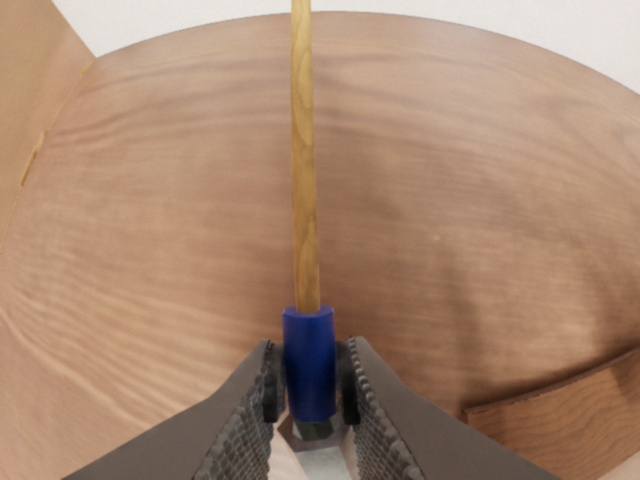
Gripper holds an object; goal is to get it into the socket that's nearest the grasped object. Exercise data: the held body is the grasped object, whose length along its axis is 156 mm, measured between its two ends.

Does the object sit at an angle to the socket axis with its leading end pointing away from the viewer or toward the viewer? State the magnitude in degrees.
Toward, 6°
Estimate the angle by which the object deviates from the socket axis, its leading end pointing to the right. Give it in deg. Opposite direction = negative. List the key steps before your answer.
Leading end at x=312, y=410
50 mm back along its center line: x=306, y=262
If it were straight, that would be at x=266, y=273
The difference has a component of 43.1 px to the right
At about 3.61 px/mm, that's 43.1 / 3.61 = 11.9 mm
Its rear end leans asin(11.9 / 50) = 14° that way, so its leading end points to the left
Answer: -14
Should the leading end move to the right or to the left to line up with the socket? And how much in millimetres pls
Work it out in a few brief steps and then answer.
Leading end at x=312, y=410, socket at x=316, y=423
Gap along the axis ≈ 6.3 mm
Pushed straight in, it lands at x=317, y=422
Its miss has a component of 1.5 px to the right
Scale that way ≈ 2.9 px/mm
Offset = 1.5 / 2.9 = 0.5 mm
Answer: Left, 0.5 mm
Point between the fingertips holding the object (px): x=310, y=355
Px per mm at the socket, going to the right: 2.9
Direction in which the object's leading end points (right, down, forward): [0.03, 1.00, 0.03]
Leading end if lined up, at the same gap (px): x=311, y=411
